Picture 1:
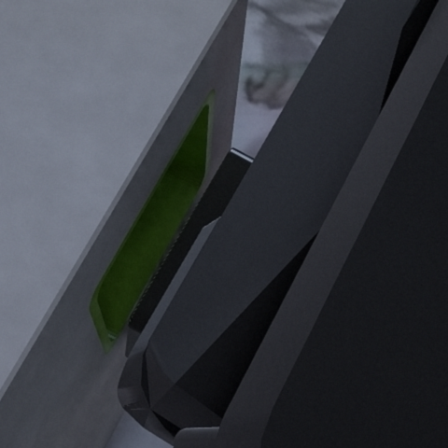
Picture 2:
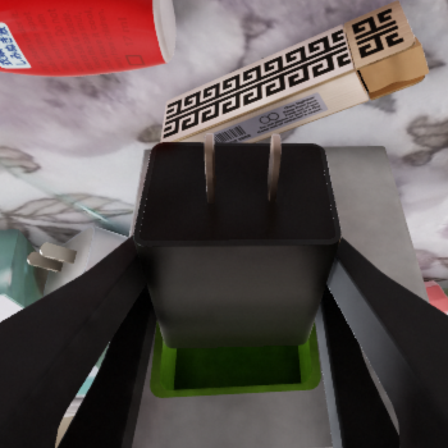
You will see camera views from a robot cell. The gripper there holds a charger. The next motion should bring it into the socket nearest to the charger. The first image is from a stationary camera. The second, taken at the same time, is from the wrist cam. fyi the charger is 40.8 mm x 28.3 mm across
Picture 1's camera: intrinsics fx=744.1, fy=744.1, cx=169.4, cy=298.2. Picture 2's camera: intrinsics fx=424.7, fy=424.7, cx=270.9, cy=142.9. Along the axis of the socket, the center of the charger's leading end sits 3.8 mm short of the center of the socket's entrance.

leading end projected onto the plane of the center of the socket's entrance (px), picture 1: x=158, y=246
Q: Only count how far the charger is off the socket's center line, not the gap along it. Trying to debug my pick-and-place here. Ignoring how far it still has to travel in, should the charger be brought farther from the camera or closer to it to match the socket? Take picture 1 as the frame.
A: Closer
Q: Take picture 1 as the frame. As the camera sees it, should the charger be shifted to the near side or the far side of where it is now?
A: the near side
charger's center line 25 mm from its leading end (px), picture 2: x=238, y=254
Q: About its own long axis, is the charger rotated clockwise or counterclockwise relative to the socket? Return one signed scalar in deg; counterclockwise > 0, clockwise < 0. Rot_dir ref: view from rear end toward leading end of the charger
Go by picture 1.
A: -1
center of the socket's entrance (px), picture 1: x=158, y=228
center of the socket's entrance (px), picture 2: x=236, y=329
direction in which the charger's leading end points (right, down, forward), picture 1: [-0.88, -0.48, 0.07]
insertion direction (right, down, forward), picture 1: [-0.89, -0.42, 0.17]
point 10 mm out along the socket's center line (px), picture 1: x=205, y=249
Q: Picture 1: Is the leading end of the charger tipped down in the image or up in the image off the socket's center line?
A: up
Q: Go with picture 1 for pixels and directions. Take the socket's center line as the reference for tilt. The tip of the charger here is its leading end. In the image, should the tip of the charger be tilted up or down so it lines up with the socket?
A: down
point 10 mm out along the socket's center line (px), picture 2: x=235, y=318
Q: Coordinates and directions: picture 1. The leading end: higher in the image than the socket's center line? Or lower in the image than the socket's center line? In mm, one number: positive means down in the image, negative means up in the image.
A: +3.3
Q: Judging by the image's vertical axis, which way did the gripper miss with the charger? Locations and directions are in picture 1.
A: Down
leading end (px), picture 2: x=237, y=298
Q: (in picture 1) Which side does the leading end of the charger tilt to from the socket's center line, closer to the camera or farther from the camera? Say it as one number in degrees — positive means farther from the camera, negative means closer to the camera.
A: -5
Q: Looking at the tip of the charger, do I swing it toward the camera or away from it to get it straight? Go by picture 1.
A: Away
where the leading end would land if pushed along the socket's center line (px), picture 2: x=237, y=302
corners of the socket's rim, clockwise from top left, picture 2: x=168, y=282, x=302, y=278, x=313, y=382, x=158, y=390
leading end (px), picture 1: x=175, y=254
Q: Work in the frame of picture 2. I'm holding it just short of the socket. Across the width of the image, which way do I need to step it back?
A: To the left.
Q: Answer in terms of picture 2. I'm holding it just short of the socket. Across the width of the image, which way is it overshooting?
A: To the right.
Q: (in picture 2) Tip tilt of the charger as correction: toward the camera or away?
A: As correction, the tip should be tilted 6° away from the camera.
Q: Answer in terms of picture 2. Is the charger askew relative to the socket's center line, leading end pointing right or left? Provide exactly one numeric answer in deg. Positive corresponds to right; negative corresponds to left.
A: -2
